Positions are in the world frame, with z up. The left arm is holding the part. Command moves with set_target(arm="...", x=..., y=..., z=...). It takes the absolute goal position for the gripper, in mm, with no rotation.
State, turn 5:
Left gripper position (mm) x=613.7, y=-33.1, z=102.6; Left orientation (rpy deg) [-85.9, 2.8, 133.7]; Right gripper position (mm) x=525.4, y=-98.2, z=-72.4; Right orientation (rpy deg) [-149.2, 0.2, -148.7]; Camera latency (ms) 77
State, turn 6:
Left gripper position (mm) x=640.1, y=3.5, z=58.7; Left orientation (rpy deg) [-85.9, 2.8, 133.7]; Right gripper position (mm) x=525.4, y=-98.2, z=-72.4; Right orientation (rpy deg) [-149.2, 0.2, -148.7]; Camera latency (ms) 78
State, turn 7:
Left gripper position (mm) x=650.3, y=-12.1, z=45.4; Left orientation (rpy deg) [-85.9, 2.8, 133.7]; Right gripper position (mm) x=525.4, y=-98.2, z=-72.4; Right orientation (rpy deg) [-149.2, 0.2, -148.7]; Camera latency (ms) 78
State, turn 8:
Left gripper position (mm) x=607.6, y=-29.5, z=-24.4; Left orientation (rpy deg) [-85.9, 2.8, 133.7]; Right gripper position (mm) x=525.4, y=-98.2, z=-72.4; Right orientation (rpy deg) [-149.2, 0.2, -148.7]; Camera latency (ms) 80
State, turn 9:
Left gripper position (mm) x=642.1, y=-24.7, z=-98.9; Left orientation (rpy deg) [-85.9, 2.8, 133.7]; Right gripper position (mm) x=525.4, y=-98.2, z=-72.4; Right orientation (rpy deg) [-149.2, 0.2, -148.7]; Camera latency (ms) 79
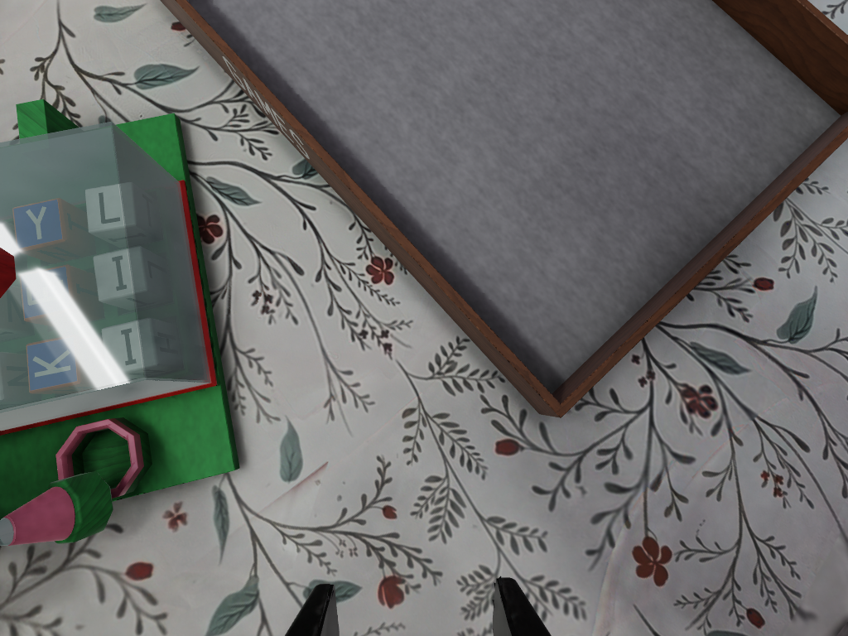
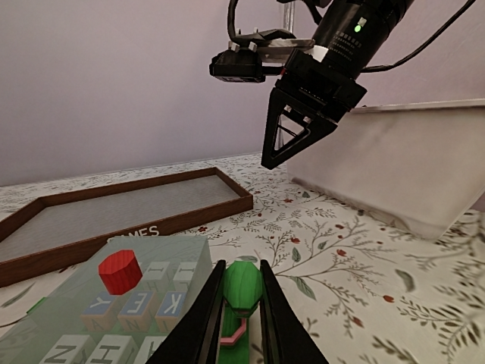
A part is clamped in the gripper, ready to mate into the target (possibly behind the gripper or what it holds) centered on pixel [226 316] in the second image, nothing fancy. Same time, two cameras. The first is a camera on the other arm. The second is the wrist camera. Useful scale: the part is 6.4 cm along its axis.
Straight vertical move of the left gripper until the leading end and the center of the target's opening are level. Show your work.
Now at x=642.1, y=-24.7, z=-98.9
Move by x=0.0, y=0.0, z=-11.4
x: 642.1 + 0.0 = 642.1
y: -24.7 + 0.0 = -24.7
z: -98.9 - 11.4 = -110.3
=> set_target(arm="left", x=642.1, y=-24.7, z=-110.3)

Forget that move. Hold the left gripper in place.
set_target(arm="left", x=642.1, y=-24.7, z=-98.9)
